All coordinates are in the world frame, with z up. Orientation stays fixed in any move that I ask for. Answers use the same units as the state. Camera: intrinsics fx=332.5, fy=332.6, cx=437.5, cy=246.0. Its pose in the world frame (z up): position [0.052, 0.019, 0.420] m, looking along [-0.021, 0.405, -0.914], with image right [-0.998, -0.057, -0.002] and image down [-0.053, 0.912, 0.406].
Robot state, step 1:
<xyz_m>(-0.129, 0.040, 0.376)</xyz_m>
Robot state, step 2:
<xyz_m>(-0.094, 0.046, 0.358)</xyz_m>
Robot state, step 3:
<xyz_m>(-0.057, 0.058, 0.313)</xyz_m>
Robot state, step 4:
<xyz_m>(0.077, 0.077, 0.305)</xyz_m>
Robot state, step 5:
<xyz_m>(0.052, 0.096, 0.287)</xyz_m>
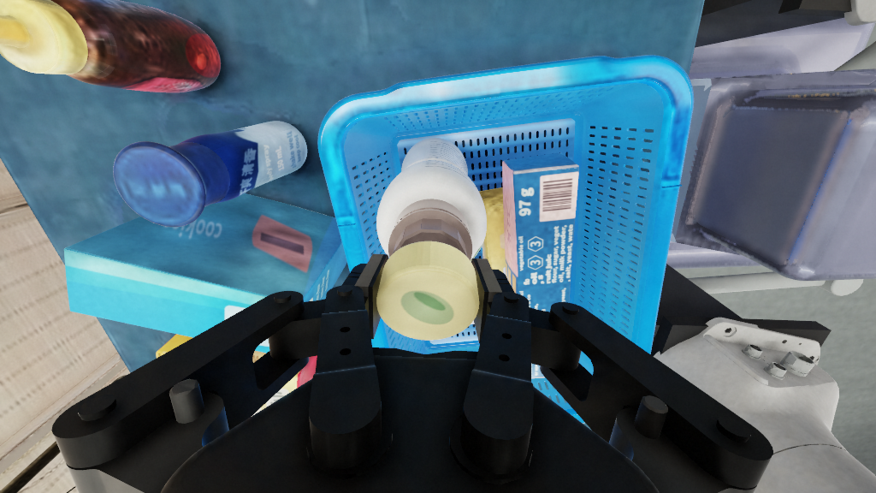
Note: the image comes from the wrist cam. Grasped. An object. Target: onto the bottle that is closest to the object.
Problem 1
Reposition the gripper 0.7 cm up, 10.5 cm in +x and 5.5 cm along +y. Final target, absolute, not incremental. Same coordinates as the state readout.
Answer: (0.157, 0.151, 0.294)

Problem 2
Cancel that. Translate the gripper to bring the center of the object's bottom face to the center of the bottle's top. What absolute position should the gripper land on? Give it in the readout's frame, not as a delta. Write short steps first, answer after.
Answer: Now at (0.052, 0.096, 0.287)
Move by (0.000, -0.002, -0.009)
x: 0.052 + 0.000 = 0.052
y: 0.096 - 0.002 = 0.094
z: 0.287 - 0.009 = 0.278
=> (0.052, 0.094, 0.278)
